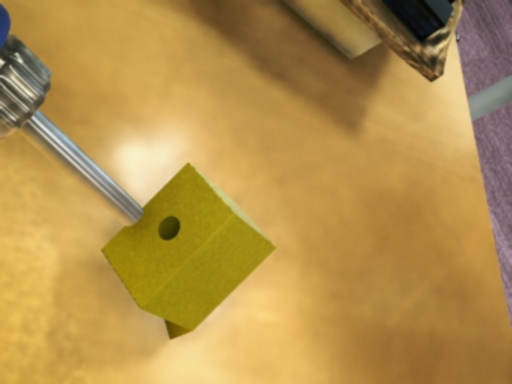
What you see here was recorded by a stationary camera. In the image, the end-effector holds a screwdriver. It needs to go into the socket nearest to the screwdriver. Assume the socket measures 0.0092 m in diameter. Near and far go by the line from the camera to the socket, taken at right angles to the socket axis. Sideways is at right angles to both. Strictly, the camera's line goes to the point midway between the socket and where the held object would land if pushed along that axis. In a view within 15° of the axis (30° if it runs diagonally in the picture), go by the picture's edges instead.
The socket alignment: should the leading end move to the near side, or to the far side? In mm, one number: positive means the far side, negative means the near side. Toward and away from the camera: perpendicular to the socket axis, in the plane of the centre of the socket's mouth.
6.8
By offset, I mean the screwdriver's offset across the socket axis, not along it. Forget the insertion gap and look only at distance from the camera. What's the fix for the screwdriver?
Move it away from the camera.
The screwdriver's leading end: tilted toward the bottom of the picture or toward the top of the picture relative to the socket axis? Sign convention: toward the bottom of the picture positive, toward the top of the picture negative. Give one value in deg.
8
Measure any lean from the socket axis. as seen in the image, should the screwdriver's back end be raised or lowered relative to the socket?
it should be lowered.
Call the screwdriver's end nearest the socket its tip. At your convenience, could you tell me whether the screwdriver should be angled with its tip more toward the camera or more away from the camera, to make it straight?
Away
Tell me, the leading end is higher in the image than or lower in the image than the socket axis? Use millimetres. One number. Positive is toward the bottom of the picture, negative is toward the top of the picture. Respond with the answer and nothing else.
3.0
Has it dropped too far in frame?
Yes
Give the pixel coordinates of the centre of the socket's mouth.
[169, 228]
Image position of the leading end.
[133, 216]
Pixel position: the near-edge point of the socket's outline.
[177, 233]
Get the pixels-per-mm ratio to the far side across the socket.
2.2
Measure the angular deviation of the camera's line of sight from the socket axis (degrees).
39°
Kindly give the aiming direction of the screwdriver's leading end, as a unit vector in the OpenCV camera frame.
[0.47, 0.57, 0.67]
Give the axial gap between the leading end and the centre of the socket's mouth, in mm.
26.5 mm
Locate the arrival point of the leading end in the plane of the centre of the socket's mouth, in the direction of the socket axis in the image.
[177, 243]
